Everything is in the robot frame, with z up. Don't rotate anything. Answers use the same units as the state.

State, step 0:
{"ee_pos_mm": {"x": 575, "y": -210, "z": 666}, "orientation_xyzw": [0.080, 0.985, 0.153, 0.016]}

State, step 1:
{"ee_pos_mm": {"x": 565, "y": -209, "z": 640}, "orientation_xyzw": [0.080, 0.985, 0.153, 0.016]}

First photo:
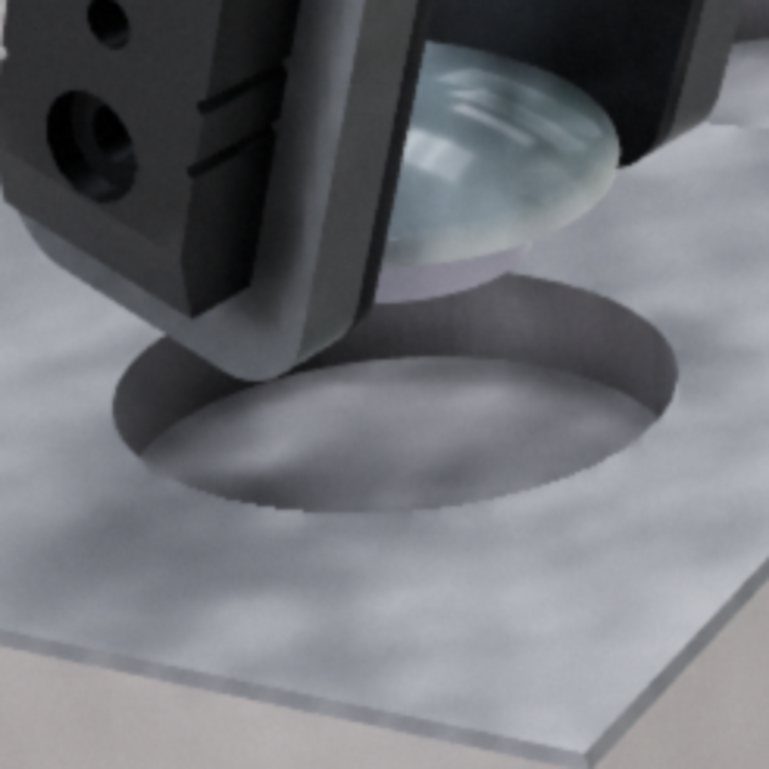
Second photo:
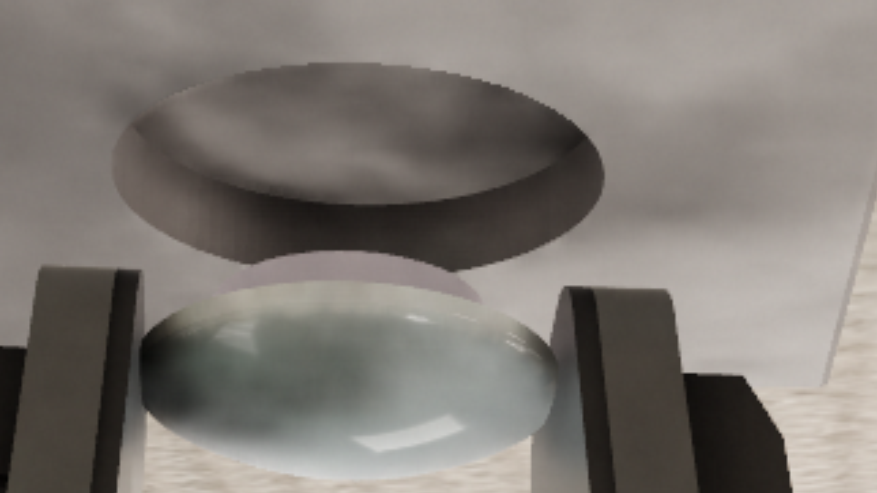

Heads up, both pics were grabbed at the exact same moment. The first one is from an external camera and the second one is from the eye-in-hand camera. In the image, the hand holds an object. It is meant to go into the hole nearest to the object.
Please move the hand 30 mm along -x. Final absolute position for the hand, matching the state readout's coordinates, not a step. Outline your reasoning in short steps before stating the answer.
Now at {"x": 565, "y": -209, "z": 640}
Move by {"x": -30, "y": 0, "z": 0}
x: 565 - 30 = 535
y: -209 + 0 = -209
z: 640 + 0 = 640
So: {"x": 535, "y": -209, "z": 640}
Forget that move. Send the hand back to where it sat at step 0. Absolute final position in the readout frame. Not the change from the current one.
{"x": 575, "y": -210, "z": 666}
